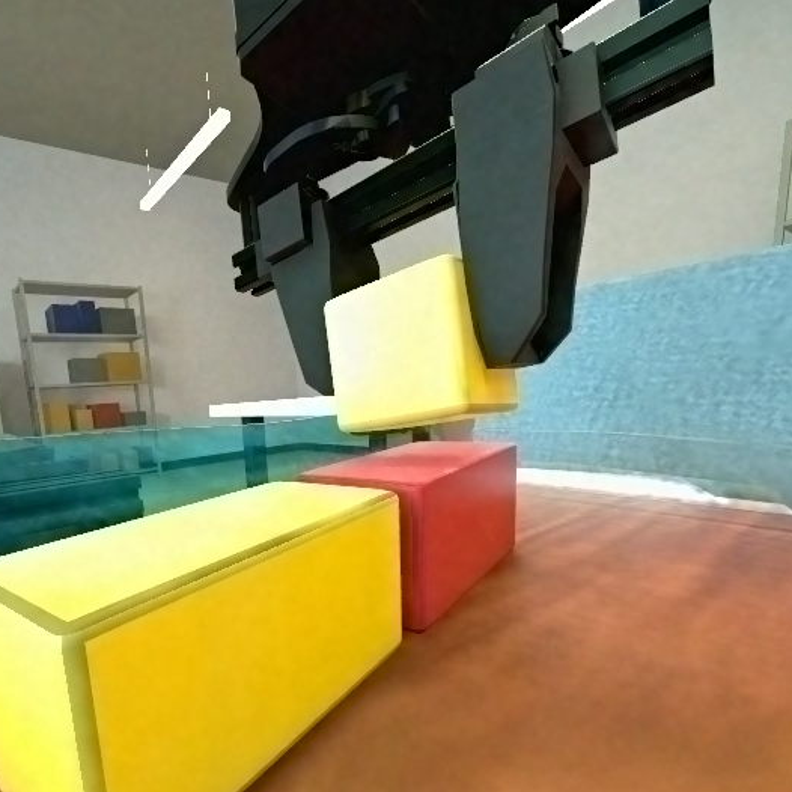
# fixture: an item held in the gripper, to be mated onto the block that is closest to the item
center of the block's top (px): (417, 456)
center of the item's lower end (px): (428, 422)
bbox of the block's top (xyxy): [290, 440, 520, 483]
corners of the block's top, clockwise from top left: (290, 474), (415, 440), (520, 441), (421, 483)
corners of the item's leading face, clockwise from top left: (335, 434), (468, 413), (522, 410), (401, 428)
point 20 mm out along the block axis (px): (416, 371)
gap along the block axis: 8.5 mm
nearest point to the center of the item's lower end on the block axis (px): (417, 420)
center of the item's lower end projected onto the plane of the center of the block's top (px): (429, 460)
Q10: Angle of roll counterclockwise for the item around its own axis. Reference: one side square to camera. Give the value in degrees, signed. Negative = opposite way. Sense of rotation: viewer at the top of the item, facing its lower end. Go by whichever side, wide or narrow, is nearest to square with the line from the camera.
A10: -26
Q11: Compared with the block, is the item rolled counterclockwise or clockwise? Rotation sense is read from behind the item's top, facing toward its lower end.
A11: clockwise
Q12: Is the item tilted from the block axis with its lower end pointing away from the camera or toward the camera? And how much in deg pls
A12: toward, 6°
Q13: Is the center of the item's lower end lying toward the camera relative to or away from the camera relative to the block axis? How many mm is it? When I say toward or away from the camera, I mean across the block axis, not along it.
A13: Can't tell exactly from this view: somewhere between 9.0 mm toward and 2.0 mm away. I'd look again from closer, or from another side.
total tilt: 8°
